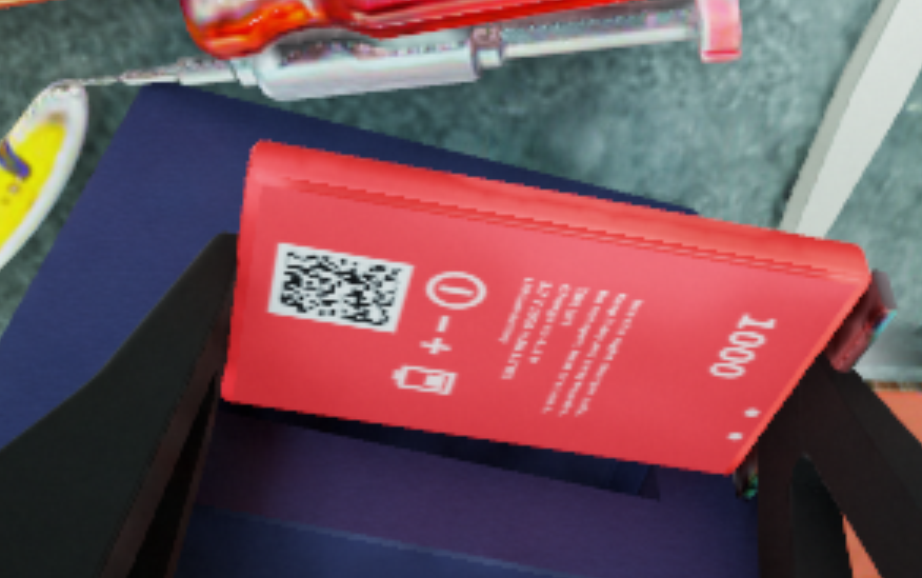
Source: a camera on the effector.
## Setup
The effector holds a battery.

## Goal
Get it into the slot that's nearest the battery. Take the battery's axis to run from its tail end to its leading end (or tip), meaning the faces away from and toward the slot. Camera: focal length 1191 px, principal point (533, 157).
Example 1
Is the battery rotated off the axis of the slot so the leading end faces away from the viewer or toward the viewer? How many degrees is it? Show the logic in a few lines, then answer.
Leading end at (494, 430)
30 mm back along its center line: (554, 287)
If it were straight, that would be at (563, 248)
The difference has a component of 34.3 px toward the viewer
At about 5.06 px/mm, that's 34.3 / 5.06 = 6.8 mm
Its tail end leans asin(6.8 / 30) = 13° that way, so its leading end points away from the viewer
=> 13 degrees away

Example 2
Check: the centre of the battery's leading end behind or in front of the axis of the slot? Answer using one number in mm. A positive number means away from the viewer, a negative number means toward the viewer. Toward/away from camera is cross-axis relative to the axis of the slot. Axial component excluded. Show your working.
Leading end at (494, 430), slot at (394, 416)
Gap along the axis ≈ 1.1 mm
Pushed straight in, it lands at (492, 436)
Its miss has a component of 14.3 px away from the viewer
Scale that way ≈ 5.54 px/mm
Offset = 14.3 / 5.54 = 2.6 mm
=> 2.6

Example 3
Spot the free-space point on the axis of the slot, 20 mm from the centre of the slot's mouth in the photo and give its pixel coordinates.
(431, 297)
